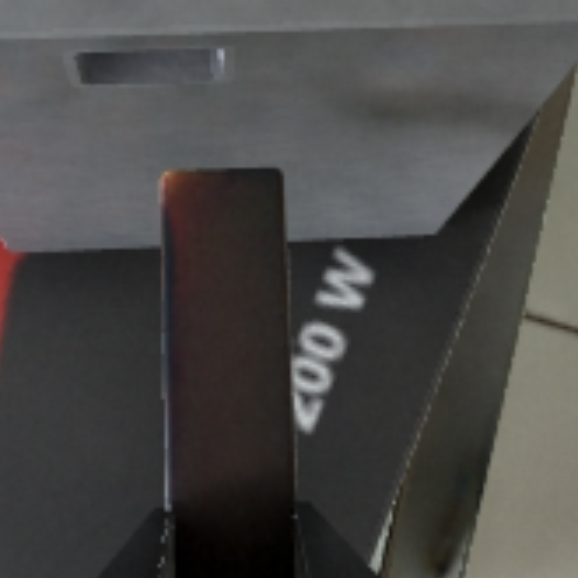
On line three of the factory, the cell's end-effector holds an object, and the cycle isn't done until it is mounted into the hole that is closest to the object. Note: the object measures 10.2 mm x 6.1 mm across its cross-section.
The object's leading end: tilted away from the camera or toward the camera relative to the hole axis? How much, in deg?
0 deg

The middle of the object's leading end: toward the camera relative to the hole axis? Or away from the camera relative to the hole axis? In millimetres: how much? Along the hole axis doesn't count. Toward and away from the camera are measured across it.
Away, 4.5 mm

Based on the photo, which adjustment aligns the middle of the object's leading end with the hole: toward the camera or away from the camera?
Toward

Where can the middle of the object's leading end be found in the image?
[222, 175]

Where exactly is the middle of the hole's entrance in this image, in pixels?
[151, 67]

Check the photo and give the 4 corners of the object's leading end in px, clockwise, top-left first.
[159, 167], [284, 163], [281, 182], [163, 186]

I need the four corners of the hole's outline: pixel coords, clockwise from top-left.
[73, 52], [224, 47], [222, 81], [81, 85]

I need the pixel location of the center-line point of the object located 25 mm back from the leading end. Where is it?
[231, 480]

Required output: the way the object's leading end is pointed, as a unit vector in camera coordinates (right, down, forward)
[-0.04, -0.97, 0.24]

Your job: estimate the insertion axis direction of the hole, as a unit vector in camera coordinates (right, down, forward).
[-0.06, -0.97, 0.24]

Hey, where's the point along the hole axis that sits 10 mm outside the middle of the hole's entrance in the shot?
[155, 185]

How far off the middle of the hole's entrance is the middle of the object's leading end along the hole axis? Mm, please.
8.1 mm

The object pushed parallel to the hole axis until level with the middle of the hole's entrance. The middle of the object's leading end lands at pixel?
[218, 83]

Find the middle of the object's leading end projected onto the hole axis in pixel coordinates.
[154, 163]
